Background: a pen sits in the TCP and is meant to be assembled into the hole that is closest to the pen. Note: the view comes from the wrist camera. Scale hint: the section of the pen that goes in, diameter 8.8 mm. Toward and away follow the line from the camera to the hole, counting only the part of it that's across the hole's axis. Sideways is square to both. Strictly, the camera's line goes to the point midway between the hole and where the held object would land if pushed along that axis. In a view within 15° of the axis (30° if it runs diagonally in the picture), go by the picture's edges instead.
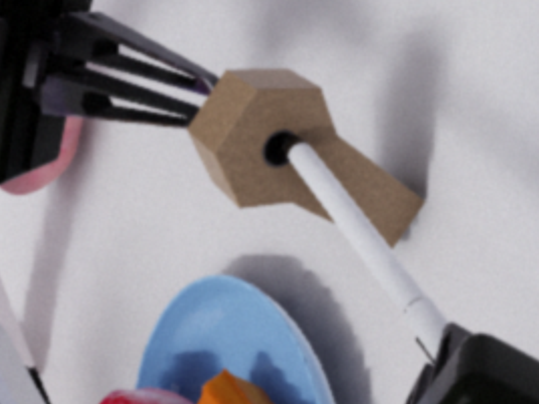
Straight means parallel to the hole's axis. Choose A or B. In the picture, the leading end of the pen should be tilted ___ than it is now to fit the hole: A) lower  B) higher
A
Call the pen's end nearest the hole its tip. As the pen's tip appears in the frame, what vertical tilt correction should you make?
Tip tilted down
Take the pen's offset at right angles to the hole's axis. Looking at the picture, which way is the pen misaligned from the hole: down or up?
Up
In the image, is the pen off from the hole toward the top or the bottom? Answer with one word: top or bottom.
top
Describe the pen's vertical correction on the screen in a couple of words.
Move it down
